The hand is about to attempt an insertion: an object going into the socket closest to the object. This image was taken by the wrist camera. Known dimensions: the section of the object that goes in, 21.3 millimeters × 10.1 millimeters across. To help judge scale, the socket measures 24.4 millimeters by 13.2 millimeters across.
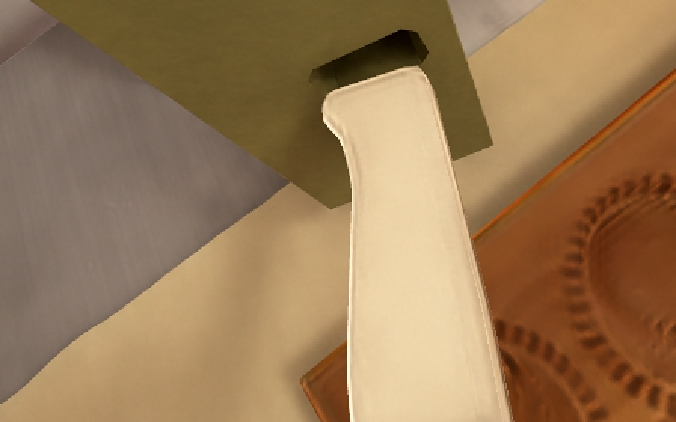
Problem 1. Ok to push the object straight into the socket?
Not yet. Swing the object's back end 9° to the right and 7° away from the viewer, pivoting on its leading end. Then slide it straight in.
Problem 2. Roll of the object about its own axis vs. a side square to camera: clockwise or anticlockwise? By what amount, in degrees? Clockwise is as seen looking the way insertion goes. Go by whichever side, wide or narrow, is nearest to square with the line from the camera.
anticlockwise, 15°
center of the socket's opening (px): (369, 66)
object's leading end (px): (377, 87)
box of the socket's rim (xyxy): [307, 29, 429, 99]
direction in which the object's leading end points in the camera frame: [-0.06, -0.74, 0.67]
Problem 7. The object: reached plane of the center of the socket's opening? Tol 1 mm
no
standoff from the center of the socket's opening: 5.5 mm
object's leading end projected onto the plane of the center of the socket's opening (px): (370, 66)
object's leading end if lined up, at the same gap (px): (376, 87)
